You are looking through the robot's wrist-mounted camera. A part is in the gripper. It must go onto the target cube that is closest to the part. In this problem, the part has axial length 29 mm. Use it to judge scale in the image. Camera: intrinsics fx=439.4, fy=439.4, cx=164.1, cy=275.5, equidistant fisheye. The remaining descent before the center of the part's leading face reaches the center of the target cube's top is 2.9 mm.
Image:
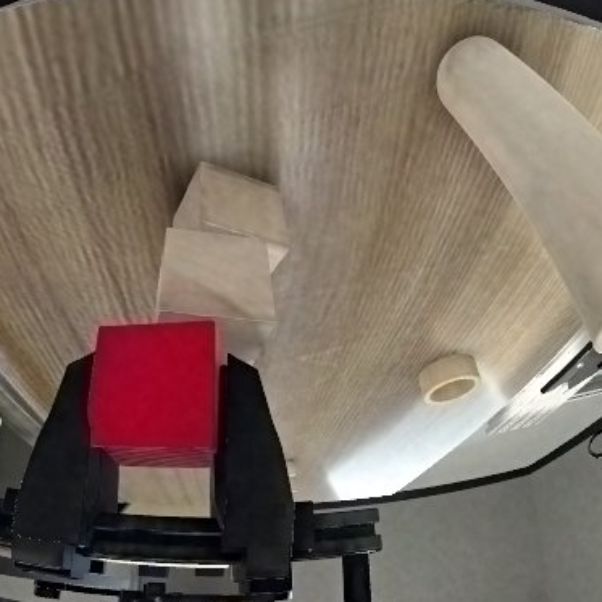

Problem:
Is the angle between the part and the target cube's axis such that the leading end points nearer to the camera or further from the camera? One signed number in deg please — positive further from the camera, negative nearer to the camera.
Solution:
-7

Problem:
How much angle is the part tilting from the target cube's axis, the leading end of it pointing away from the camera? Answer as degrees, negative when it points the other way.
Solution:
-7

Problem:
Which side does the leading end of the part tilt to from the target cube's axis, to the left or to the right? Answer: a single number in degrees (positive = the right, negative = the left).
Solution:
-1

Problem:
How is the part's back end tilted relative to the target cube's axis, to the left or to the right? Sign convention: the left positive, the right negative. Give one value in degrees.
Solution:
-1

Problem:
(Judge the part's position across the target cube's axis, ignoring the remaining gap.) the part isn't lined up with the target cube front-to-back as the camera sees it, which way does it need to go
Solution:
back, away from the camera

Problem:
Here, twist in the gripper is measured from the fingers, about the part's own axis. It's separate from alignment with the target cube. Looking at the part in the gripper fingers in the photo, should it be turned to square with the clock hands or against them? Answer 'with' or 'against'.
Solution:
with

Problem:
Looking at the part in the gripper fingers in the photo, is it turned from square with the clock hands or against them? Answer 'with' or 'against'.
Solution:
against

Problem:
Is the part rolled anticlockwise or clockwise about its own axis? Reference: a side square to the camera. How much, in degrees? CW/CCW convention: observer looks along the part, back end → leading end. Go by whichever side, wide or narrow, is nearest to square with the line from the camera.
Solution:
anticlockwise, 13°

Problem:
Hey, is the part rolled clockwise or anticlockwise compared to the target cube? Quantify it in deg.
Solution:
anticlockwise, 18°

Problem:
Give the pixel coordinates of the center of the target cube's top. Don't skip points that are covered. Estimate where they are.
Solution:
x=208, y=347

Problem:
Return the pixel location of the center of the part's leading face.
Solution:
x=167, y=347

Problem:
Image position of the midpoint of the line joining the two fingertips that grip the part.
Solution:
x=166, y=377

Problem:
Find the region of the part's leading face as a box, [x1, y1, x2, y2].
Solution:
[96, 319, 226, 369]

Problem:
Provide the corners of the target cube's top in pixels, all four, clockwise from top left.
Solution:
x=158, y=310, x=277, y=323, x=247, y=376, x=149, y=367

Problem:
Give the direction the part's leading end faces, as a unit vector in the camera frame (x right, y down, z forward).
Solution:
[0.05, -0.84, 0.55]

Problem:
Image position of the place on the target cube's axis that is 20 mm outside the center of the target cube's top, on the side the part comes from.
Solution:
x=207, y=416

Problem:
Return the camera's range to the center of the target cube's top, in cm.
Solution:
12.0 cm

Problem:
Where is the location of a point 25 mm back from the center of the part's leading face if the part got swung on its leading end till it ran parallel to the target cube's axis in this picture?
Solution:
x=160, y=438

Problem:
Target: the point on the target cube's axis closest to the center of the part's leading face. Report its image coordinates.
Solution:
x=208, y=356

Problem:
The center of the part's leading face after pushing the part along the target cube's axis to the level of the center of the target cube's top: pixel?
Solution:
x=167, y=338

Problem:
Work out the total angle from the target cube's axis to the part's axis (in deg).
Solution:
7°
